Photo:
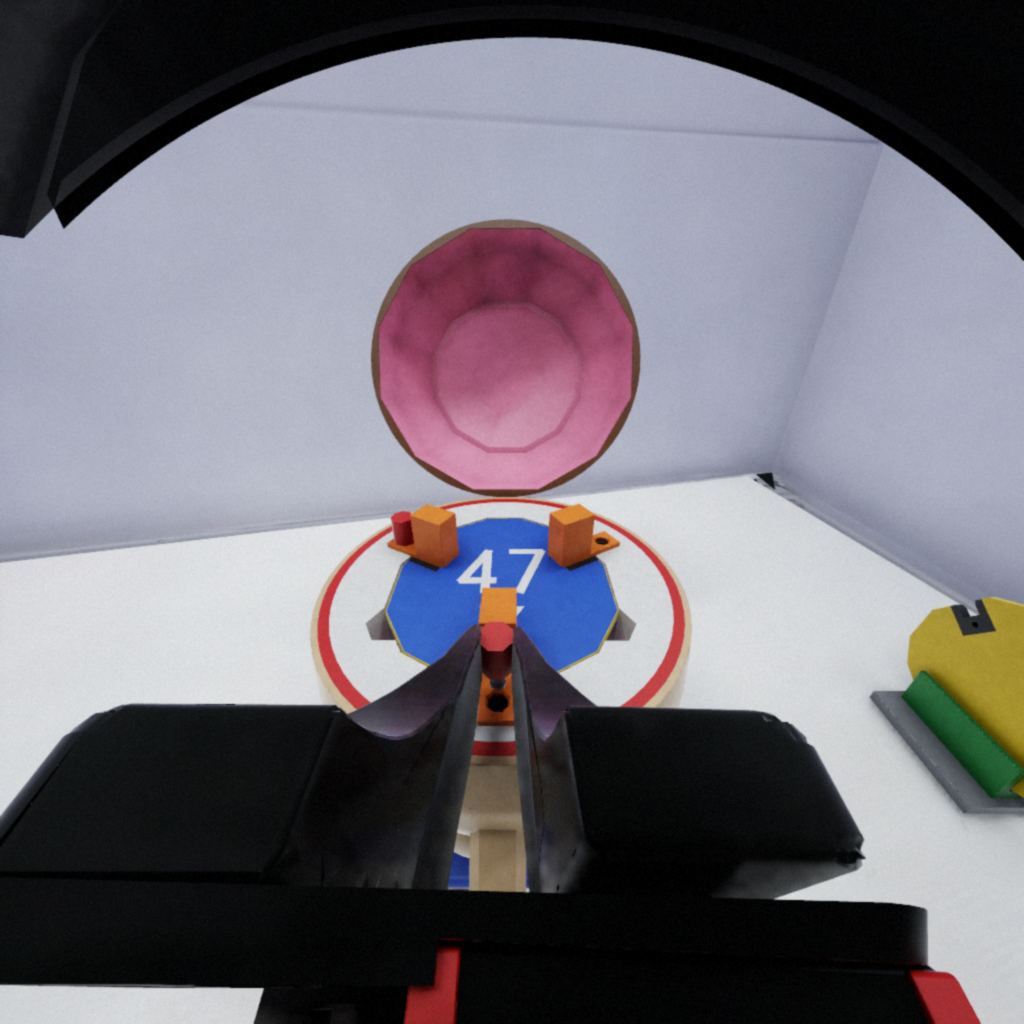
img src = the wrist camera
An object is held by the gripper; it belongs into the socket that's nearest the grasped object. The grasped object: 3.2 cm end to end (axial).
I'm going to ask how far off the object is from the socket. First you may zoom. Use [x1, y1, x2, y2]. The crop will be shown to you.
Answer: [430, 620, 540, 730]
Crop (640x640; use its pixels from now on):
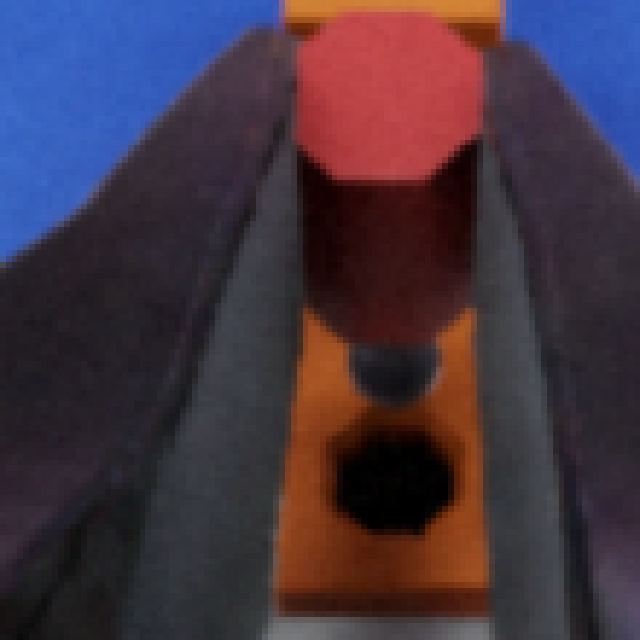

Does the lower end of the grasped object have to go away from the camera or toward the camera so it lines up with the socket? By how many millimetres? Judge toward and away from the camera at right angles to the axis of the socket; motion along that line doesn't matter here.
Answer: Toward, 4 mm

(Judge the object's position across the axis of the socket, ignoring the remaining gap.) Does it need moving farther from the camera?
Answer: No.

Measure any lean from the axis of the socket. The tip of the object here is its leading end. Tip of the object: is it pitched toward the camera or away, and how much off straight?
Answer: Away, 6°

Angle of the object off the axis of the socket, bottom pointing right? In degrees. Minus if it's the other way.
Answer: 0

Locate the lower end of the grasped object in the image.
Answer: (395, 395)

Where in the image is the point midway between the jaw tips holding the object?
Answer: (385, 13)

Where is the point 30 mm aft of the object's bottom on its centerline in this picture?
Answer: (383, 107)

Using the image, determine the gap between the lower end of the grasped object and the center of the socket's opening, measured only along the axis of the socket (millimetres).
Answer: 1 mm

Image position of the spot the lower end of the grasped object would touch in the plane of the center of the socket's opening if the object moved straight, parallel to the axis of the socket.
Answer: (396, 409)

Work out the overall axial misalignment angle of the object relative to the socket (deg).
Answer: 6°
